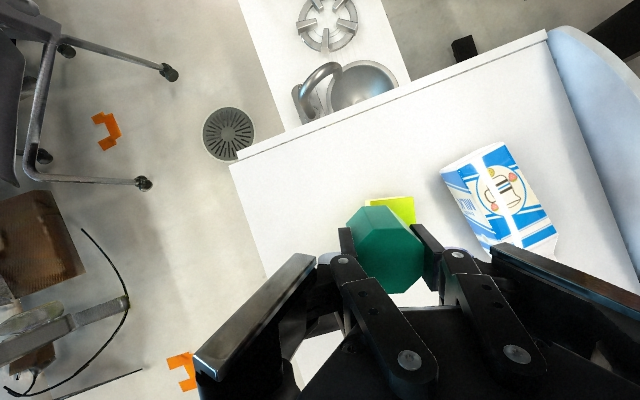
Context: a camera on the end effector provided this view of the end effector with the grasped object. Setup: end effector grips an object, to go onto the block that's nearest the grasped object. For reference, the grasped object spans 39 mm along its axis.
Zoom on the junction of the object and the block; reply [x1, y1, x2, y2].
[300, 140, 460, 300]
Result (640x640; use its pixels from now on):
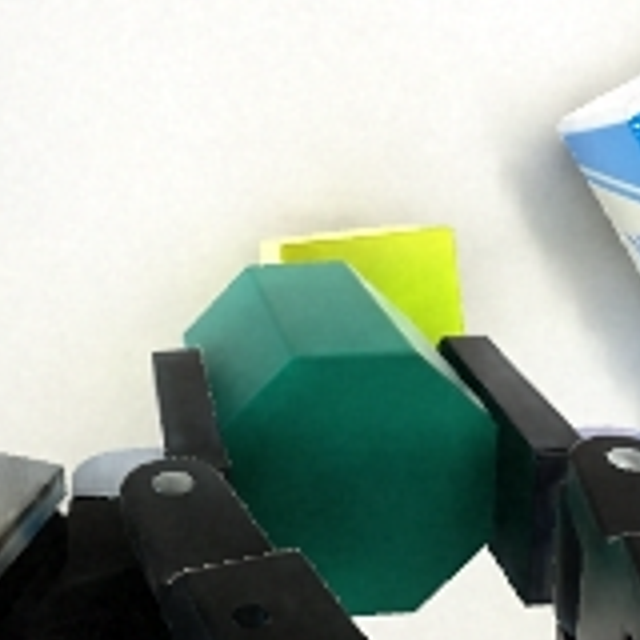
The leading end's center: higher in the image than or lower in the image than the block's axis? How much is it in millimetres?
lower, 7.9 mm
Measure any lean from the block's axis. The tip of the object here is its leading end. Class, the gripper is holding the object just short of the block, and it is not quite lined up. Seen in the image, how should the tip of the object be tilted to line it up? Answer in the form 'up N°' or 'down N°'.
down 15°
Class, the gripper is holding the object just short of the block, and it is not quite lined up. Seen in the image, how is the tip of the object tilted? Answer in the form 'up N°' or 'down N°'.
up 15°
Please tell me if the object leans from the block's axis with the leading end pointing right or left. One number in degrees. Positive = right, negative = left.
-6
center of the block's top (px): (374, 319)
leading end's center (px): (297, 372)
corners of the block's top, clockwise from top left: (277, 243), (455, 224), (473, 396), (295, 412)
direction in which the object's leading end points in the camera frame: [-0.01, -0.27, 0.96]
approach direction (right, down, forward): [0.10, -0.01, 0.99]
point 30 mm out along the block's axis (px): (407, 336)
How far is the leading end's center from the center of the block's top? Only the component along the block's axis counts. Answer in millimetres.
Hard to tell when looking along the axis: about 4 to 25 mm. A side view would settle it.
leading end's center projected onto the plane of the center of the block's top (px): (292, 364)
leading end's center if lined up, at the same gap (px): (385, 325)
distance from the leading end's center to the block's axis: 16.0 mm
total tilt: 16°
